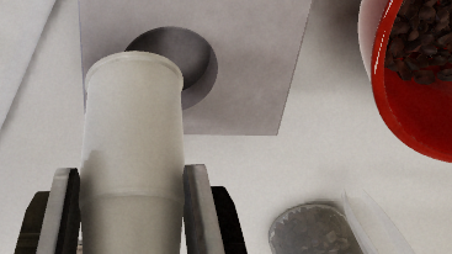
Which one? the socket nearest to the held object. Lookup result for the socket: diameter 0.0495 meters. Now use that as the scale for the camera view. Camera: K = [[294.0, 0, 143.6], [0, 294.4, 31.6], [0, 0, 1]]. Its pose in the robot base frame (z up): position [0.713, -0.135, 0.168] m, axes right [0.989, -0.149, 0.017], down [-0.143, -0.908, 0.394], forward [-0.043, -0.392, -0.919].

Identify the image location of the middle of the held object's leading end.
(134, 82)
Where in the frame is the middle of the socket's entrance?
(168, 72)
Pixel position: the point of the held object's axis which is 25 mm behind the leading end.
(134, 133)
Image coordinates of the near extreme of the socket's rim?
(166, 26)
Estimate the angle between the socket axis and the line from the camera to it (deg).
31.5
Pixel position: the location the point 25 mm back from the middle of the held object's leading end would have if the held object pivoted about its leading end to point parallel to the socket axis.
(133, 117)
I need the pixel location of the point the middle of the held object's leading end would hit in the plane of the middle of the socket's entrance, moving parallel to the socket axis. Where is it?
(134, 72)
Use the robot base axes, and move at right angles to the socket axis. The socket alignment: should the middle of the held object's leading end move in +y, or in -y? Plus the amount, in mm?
2.6 mm -y
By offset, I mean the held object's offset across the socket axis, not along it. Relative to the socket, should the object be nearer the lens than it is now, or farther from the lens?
Farther
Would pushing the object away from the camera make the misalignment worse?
No
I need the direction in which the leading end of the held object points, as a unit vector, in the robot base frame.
[0.04, 0.37, -0.93]
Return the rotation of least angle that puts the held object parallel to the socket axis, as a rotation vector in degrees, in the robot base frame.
[-22, 3, 0]
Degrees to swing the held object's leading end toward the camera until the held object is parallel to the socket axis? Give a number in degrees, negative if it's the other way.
-21.9
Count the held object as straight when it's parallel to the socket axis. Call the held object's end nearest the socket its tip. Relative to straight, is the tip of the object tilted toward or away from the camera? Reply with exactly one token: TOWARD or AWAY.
TOWARD
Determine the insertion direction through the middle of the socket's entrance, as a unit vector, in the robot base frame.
[0.00, 0.00, -1.00]
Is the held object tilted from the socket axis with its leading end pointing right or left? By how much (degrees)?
1.0° right
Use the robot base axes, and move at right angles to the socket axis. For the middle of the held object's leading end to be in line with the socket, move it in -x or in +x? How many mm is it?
16.6 mm +x
